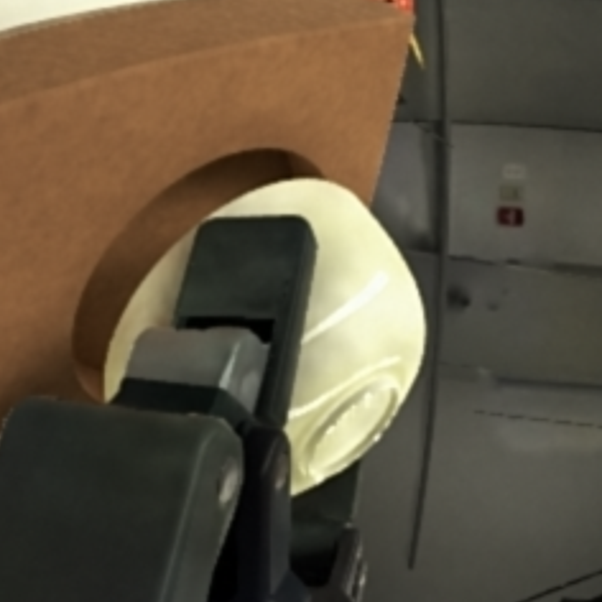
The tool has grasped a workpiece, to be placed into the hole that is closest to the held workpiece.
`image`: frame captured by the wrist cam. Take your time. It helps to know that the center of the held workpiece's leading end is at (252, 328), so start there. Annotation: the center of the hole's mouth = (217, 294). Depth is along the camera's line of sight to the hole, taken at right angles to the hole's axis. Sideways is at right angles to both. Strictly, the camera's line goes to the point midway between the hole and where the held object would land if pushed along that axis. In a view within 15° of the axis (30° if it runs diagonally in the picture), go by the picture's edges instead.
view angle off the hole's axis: 56°
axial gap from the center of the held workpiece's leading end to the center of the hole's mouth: 14.7 mm
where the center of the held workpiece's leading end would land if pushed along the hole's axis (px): (217, 293)
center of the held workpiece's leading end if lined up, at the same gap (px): (251, 330)
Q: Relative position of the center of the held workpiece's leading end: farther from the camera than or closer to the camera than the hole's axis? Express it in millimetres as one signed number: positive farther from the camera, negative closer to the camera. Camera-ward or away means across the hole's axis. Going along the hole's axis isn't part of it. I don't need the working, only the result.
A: -0.3
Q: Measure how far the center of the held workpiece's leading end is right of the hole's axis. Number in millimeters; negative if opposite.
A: 0.4
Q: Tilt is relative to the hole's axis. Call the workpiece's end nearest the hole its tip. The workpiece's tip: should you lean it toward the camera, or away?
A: toward
